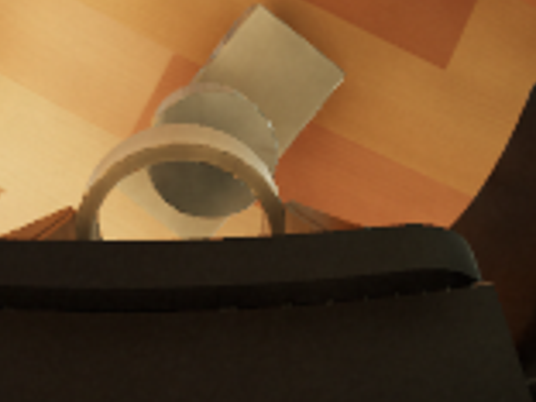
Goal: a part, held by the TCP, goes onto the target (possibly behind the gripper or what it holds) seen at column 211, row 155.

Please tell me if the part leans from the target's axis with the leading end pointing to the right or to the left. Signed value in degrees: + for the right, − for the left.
0

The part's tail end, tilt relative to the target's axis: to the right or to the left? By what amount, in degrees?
0 degrees

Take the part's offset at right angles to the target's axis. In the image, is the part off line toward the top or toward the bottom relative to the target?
Toward the bottom

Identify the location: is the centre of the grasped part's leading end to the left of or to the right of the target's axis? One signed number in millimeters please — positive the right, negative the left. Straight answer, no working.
-6.9

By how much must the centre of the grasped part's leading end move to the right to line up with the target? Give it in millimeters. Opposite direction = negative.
6.9

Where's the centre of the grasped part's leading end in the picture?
(180, 217)

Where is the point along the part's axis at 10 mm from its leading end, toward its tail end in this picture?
(180, 234)

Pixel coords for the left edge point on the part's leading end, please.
(81, 215)

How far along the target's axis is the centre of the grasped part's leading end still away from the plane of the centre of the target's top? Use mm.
Can't tell exactly when looking along the axis: roughly 4 to 23 mm. A look from the side would help.

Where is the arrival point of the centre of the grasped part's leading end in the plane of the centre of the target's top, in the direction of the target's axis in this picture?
(179, 205)
